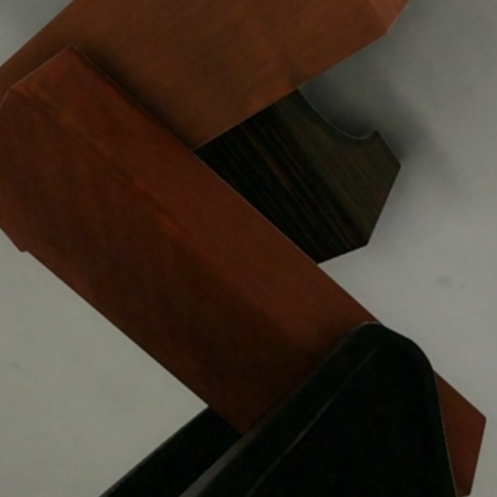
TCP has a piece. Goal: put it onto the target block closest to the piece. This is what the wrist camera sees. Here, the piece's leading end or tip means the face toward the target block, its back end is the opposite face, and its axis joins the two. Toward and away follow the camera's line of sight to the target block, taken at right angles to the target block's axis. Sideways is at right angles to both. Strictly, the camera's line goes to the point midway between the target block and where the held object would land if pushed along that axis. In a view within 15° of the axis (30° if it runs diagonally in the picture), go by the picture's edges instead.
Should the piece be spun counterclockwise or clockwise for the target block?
Clockwise
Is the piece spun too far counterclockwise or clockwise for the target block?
Counterclockwise
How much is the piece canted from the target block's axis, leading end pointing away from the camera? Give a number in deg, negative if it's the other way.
-6
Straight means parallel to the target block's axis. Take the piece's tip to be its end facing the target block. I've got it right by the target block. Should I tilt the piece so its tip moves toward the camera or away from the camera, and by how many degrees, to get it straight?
Tip away from the camera, 6°
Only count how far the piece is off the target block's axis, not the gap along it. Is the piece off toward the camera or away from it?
away
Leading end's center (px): (240, 273)
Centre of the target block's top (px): (254, 202)
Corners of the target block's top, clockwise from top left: (146, 160), (260, 93), (370, 247), (249, 293)
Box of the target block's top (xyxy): [146, 93, 370, 293]
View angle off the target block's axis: 41°
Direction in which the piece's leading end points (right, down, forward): [0.40, -0.55, 0.73]
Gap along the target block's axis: 15 mm
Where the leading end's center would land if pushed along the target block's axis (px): (273, 223)
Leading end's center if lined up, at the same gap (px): (220, 251)
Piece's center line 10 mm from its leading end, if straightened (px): (216, 312)
